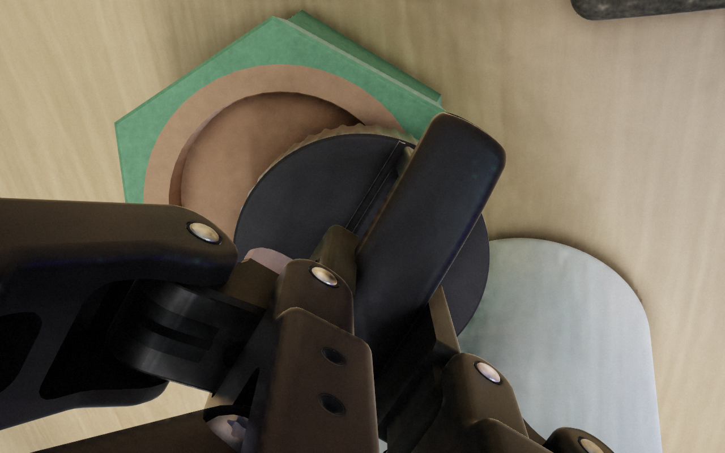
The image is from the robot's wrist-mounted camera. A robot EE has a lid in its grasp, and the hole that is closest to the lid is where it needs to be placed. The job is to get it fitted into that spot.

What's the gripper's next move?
Move the lid 0.0241 m left. Then push it straight in.
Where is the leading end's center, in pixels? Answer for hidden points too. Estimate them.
[361, 239]
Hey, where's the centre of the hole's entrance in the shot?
[285, 211]
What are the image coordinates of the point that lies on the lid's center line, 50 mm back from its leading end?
[358, 307]
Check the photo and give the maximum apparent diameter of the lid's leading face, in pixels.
231 px
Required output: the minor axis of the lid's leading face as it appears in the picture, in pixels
220 px
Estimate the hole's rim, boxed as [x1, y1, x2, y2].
[169, 92, 402, 318]
